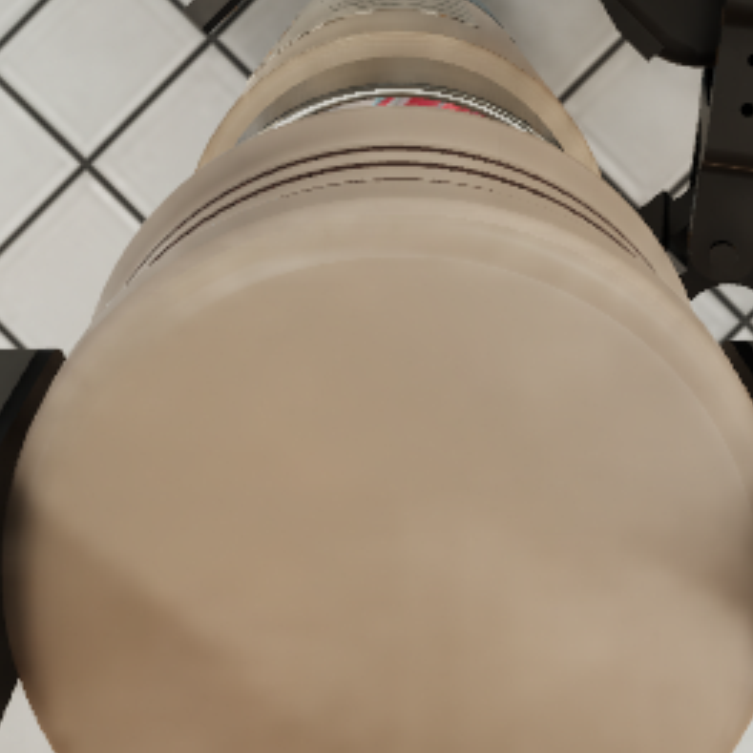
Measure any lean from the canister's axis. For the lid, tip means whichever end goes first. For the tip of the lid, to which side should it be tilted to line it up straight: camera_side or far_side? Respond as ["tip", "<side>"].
["tip", "far_side"]
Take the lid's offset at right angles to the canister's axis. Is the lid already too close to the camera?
No
